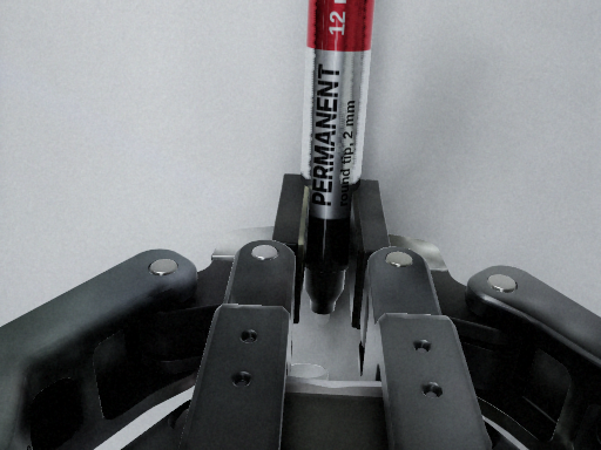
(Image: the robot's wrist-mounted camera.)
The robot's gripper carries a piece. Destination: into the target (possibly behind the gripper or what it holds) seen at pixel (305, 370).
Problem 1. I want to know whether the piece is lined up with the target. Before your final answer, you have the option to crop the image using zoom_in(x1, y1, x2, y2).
zoom_in(220, 170, 440, 390)
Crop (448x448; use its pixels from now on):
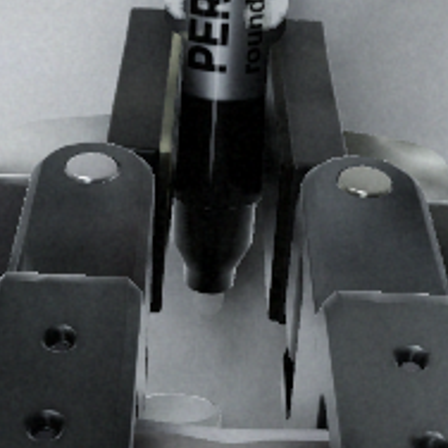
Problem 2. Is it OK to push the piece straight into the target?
No. Swing the piece's rear end 17.9 degrees away from the camera, pivoting on its leading end. Shift the piece 0.004 m left. Then push it straight in.
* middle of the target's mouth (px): (173, 408)
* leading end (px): (206, 318)
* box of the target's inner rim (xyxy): [133, 394, 214, 422]
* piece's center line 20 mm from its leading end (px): (214, 191)
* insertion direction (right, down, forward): [-0.03, 0.99, 0.10]
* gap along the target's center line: 0.013 m
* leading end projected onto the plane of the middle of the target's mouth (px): (203, 409)
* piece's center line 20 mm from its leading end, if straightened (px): (211, 177)
